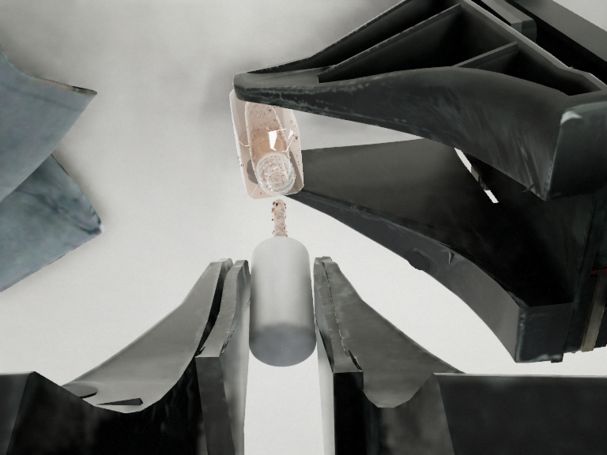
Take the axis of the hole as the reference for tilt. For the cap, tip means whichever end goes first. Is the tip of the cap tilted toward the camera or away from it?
toward
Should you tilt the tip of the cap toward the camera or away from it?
away
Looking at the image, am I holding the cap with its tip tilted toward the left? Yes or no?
No
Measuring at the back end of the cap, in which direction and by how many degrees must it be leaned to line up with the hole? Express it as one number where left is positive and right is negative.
-7°
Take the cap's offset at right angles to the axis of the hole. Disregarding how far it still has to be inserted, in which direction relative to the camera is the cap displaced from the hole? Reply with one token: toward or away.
toward
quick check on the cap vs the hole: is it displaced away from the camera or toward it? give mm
toward the camera, 0.8 mm
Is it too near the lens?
Yes
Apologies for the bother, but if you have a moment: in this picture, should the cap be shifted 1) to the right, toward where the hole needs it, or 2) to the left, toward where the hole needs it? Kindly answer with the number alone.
1
